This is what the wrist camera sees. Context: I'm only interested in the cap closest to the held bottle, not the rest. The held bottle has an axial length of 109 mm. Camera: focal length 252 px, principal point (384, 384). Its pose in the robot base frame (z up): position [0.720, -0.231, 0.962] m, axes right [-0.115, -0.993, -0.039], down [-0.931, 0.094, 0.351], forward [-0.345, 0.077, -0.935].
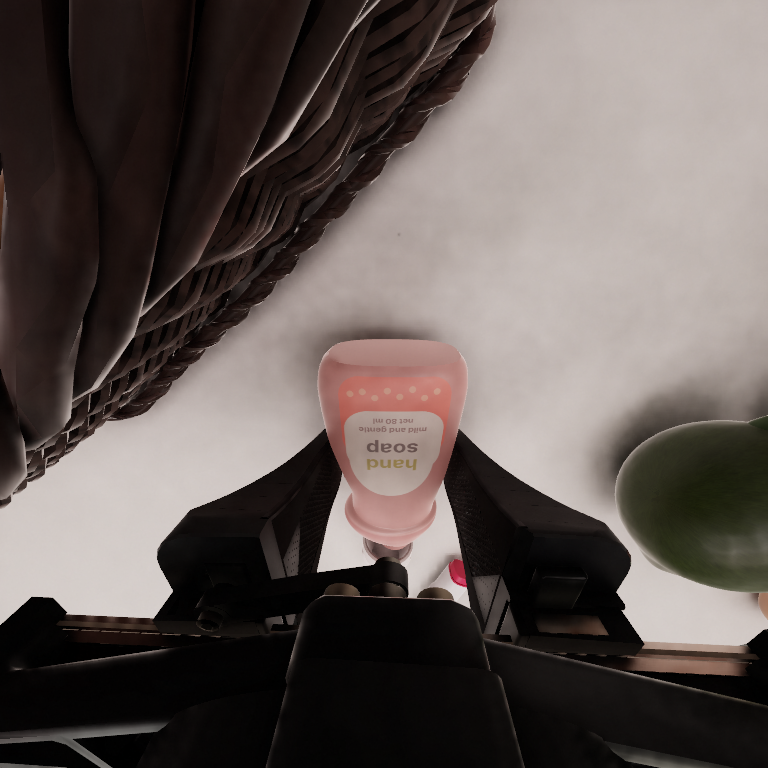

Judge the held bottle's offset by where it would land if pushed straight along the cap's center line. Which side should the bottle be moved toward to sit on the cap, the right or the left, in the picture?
left
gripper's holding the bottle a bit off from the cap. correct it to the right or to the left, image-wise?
to the left
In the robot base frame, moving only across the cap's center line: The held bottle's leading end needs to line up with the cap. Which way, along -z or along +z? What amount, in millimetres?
2 mm +z
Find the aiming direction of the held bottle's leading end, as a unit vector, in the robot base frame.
[-0.98, 0.13, -0.15]
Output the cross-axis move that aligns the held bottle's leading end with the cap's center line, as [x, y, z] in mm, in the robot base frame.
[0.7, 3.0, 1.7]
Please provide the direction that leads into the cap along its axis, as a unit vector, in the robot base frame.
[-0.97, 0.23, 0.01]
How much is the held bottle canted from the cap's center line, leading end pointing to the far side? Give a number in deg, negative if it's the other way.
10
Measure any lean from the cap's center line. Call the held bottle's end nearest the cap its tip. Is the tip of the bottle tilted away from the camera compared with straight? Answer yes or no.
yes
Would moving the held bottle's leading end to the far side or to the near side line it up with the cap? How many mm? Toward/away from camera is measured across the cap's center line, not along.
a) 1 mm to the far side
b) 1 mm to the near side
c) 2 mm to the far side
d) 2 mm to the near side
d
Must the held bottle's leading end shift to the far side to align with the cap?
no
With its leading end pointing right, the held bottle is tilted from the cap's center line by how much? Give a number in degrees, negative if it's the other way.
4
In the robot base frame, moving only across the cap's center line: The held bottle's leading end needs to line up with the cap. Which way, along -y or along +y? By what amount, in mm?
3 mm +y
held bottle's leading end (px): (394, 532)
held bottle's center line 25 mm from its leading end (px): (395, 503)
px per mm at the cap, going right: 1.8
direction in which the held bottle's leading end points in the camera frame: [-0.01, 0.87, 0.48]
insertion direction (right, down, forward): [-0.11, 0.93, 0.34]
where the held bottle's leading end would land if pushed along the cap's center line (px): (393, 536)
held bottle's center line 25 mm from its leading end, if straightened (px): (400, 498)
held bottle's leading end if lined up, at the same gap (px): (388, 534)
